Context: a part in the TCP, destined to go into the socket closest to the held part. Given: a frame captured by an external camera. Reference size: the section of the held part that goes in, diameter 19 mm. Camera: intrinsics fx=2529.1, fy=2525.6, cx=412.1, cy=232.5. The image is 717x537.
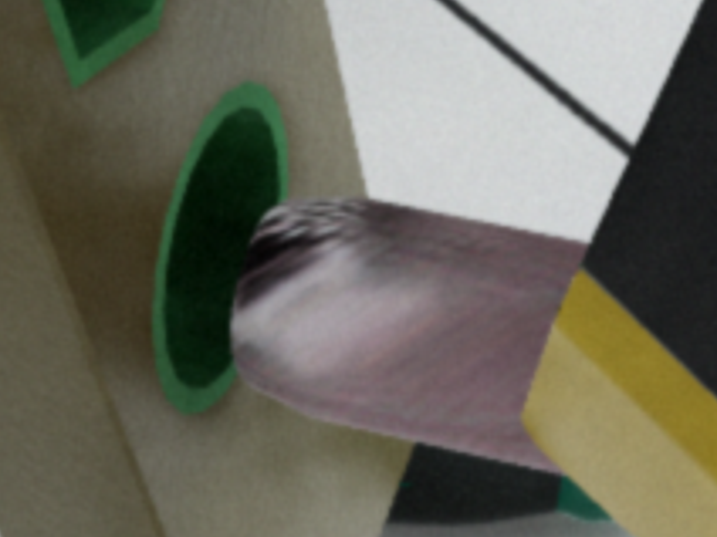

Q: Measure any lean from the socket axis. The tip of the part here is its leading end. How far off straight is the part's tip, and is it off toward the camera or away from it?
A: 2°, toward the camera
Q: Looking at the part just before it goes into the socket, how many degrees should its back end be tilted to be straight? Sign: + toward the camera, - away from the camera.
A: +2°
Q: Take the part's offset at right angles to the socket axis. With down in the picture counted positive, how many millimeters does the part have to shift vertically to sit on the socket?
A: -2.8 mm
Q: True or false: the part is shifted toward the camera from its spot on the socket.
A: False
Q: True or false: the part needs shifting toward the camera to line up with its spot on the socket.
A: True
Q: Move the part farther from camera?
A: No
